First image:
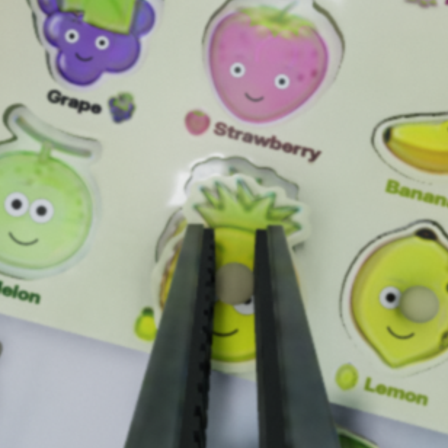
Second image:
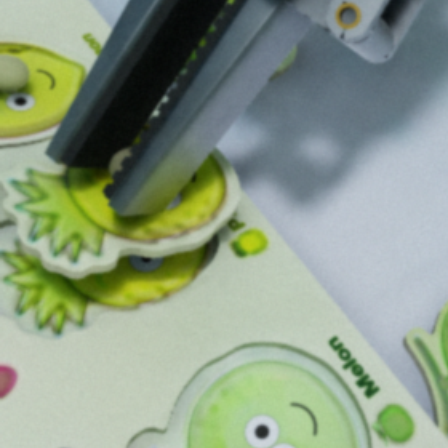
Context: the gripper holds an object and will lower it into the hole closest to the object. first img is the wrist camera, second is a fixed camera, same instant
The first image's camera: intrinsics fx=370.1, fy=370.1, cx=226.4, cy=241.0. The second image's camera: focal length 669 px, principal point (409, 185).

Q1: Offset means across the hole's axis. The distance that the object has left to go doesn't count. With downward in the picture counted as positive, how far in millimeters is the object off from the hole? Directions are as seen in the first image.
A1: +9 mm

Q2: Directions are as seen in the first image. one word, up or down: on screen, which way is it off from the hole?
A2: down

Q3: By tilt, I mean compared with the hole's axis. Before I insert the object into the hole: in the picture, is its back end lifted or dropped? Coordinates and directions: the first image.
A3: Dropped

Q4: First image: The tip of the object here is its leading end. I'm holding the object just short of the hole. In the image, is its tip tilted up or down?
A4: Up

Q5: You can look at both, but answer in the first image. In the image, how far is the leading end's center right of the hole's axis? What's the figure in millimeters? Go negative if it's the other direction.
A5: 1
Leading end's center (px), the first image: (232, 273)
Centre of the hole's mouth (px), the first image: (231, 245)
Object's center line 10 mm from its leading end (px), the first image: (233, 279)
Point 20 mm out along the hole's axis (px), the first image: (231, 245)
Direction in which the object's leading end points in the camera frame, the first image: [0.01, -0.09, 1.00]
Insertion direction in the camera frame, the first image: [0.01, 0.01, 1.00]
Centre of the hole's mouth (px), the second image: (105, 242)
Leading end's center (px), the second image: (128, 195)
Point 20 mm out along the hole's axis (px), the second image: (103, 202)
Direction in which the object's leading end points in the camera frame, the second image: [-0.37, 0.66, 0.66]
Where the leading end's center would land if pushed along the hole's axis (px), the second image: (128, 223)
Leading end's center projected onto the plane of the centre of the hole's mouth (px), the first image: (232, 270)

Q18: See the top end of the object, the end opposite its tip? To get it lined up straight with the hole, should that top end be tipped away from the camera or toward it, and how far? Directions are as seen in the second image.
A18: Toward the camera, 4 degrees.

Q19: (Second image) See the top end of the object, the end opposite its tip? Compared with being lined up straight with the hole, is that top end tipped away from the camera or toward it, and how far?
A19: Away from the camera, 4 degrees.

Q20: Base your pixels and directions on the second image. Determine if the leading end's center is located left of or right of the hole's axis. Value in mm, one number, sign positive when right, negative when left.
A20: 6

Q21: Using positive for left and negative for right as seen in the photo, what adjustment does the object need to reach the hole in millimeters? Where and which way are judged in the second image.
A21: +6 mm
